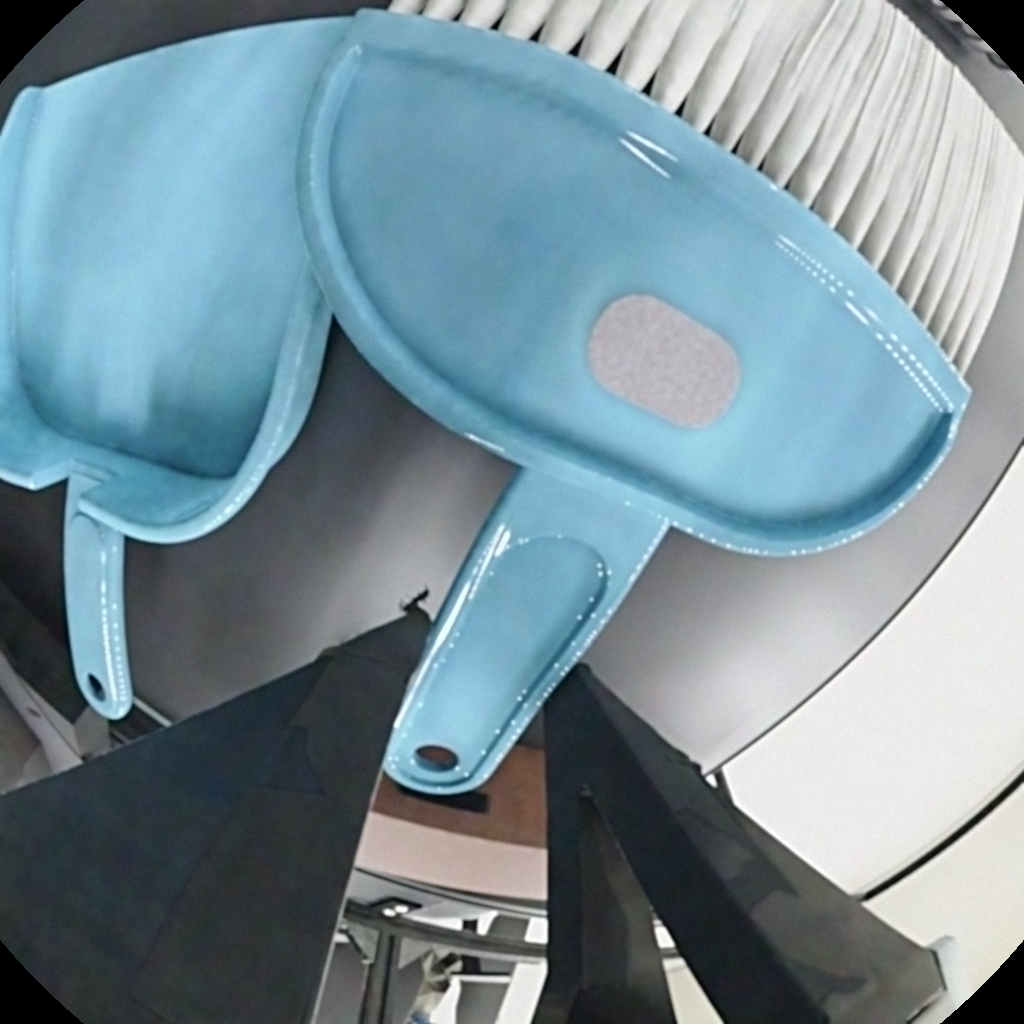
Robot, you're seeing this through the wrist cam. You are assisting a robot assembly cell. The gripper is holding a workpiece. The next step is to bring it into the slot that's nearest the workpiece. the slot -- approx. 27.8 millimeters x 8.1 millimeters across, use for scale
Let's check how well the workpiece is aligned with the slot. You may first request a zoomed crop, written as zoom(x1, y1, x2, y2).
zoom(240, 480, 770, 1010)
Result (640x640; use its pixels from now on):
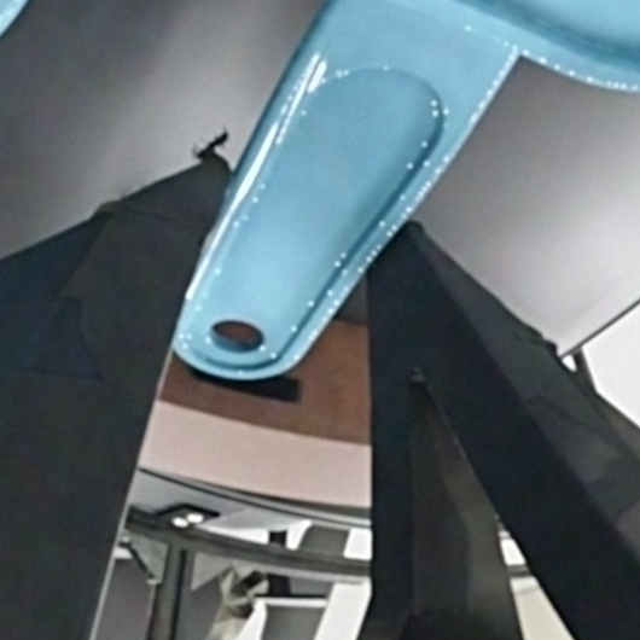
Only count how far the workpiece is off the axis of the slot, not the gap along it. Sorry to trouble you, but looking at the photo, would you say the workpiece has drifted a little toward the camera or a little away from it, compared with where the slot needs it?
toward
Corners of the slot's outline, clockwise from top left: [196, 352], [298, 379], [297, 404], [191, 378]
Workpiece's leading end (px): [214, 362]
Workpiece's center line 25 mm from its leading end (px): [257, 298]
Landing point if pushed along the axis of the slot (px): [191, 406]
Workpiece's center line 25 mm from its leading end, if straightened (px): [247, 298]
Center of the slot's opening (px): [246, 380]
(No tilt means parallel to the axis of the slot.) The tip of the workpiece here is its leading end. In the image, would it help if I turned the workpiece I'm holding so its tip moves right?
Yes
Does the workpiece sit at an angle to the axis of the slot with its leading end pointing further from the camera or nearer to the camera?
Nearer
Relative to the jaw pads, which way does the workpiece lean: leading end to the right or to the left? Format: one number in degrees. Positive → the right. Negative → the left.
-1
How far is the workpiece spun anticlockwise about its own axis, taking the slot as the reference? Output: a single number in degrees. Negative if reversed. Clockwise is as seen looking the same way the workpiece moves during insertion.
0
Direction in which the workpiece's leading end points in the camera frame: [-0.44, 0.83, 0.35]
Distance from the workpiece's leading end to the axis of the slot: 17.2 mm
